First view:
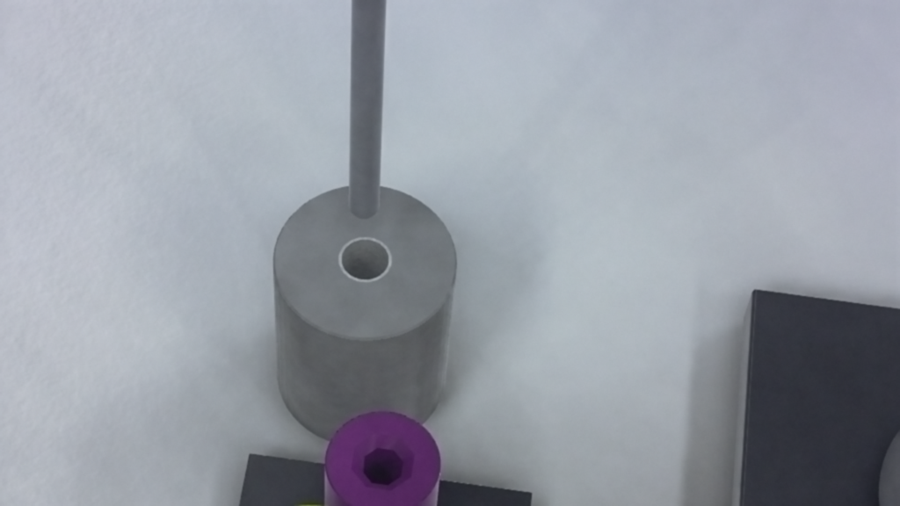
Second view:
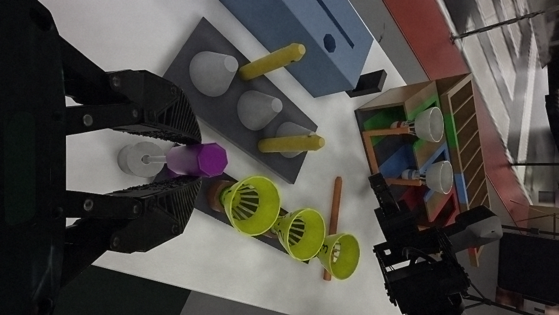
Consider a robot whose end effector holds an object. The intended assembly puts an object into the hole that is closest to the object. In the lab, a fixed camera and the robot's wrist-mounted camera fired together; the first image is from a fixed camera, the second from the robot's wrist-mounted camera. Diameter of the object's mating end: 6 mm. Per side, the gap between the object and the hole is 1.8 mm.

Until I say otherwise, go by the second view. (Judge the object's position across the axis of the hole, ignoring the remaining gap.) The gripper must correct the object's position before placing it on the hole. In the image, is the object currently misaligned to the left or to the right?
To the left
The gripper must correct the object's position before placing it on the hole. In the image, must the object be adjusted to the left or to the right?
To the right
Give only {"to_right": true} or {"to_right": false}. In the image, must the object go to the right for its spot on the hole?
{"to_right": true}
